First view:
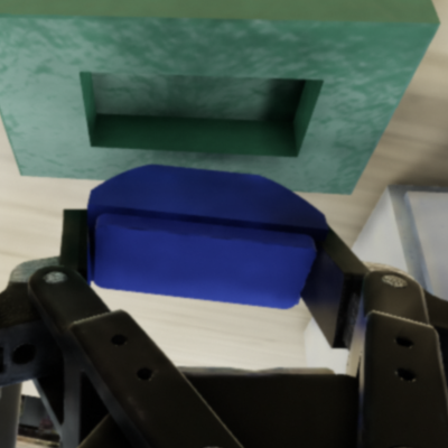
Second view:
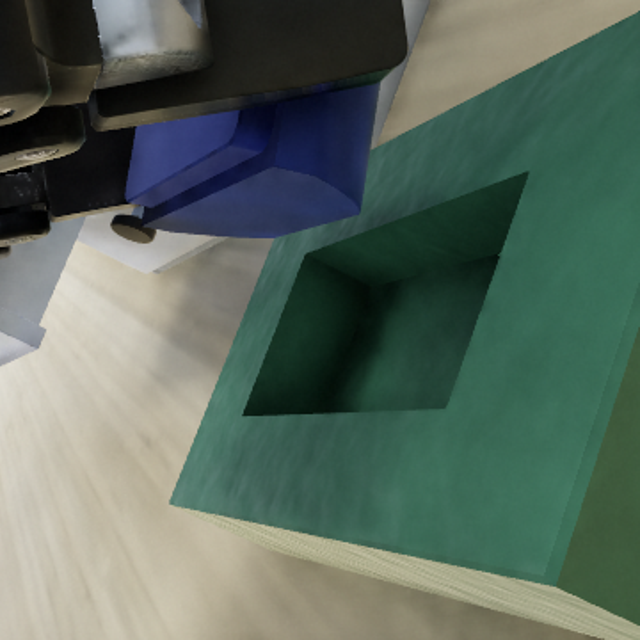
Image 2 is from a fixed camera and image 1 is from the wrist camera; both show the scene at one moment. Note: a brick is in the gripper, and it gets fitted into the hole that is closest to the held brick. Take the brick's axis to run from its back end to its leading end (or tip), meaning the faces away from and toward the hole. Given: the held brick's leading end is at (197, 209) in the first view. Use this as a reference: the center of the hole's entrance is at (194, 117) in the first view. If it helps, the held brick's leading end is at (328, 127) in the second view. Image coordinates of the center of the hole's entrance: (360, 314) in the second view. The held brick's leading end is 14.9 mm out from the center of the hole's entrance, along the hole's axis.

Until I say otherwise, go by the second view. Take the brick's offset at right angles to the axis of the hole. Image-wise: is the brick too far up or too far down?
Too far up
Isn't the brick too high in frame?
Yes
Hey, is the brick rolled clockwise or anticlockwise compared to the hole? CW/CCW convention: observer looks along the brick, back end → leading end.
clockwise
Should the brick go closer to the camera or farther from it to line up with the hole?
Closer
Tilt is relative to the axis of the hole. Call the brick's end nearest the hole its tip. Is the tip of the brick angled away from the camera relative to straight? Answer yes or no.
yes
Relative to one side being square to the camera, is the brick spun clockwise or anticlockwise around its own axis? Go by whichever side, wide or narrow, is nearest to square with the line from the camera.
anticlockwise
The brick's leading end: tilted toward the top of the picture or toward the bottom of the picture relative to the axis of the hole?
up
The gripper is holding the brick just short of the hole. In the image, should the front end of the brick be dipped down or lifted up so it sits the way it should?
down
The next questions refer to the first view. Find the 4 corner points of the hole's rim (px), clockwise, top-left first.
(78, 71), (324, 79), (297, 157), (90, 146)
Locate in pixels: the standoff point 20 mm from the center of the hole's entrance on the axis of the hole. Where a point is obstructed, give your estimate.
(193, 172)
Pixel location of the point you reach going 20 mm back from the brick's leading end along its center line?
(198, 258)
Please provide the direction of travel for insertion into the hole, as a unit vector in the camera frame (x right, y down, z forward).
[0.11, -0.79, 0.60]
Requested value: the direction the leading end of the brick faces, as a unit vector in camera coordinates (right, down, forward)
[0.10, -0.62, 0.78]
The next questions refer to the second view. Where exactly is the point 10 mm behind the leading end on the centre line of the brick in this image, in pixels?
(269, 114)
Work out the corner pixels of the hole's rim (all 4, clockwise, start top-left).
(305, 253), (530, 170), (446, 409), (241, 416)
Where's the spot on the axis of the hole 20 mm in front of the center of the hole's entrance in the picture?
(247, 258)
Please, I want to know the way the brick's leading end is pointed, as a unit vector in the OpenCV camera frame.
[0.97, 0.18, 0.19]
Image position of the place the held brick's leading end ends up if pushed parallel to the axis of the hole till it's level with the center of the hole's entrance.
(407, 169)
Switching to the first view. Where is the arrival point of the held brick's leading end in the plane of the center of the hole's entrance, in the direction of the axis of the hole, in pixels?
(198, 170)
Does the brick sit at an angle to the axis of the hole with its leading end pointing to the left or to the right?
left
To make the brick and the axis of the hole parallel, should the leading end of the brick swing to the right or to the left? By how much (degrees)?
right, 1.8 degrees
